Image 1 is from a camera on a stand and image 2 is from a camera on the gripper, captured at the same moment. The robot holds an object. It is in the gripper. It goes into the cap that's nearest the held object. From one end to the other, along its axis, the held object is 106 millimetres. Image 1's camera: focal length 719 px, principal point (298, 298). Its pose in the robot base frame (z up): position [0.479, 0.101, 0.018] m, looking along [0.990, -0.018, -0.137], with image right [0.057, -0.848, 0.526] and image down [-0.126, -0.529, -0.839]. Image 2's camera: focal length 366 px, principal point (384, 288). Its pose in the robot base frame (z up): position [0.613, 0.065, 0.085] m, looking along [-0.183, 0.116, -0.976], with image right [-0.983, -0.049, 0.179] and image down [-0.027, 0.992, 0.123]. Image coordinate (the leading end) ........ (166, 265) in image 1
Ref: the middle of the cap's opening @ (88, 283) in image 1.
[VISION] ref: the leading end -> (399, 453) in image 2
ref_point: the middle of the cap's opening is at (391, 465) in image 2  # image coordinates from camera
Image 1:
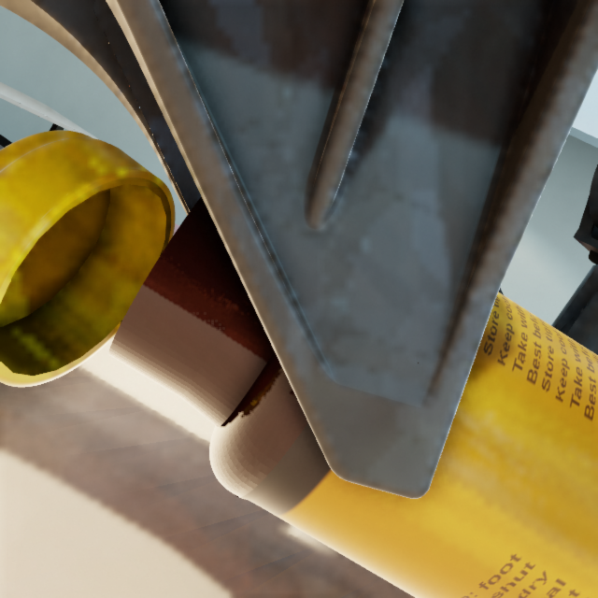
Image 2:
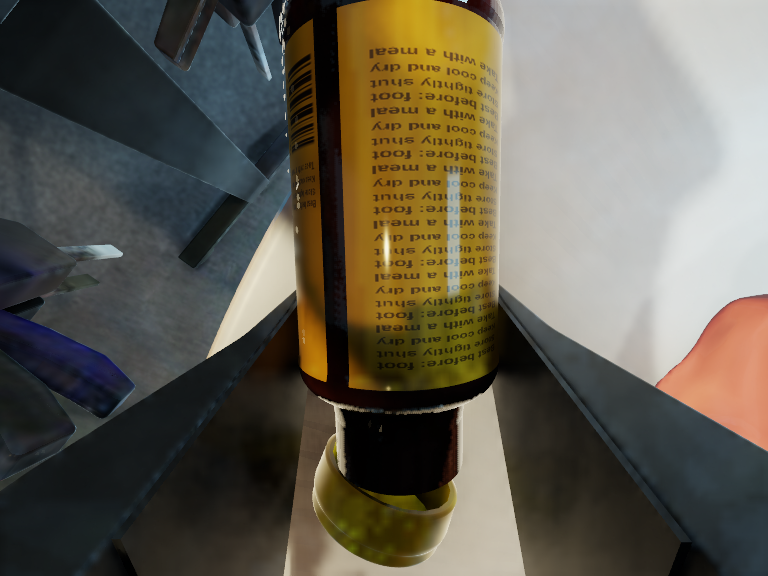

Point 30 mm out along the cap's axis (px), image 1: (234, 392)
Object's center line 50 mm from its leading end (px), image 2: (396, 264)
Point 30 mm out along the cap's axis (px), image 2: (426, 370)
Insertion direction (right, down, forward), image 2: [-0.33, 0.94, 0.06]
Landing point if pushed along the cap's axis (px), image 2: (388, 483)
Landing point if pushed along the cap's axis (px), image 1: (126, 237)

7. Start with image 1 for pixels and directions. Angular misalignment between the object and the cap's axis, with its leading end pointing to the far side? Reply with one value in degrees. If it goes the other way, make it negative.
-20

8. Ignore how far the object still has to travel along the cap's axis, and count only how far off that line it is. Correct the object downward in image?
Yes

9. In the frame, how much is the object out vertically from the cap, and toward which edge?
9.4 mm, toward the top edge
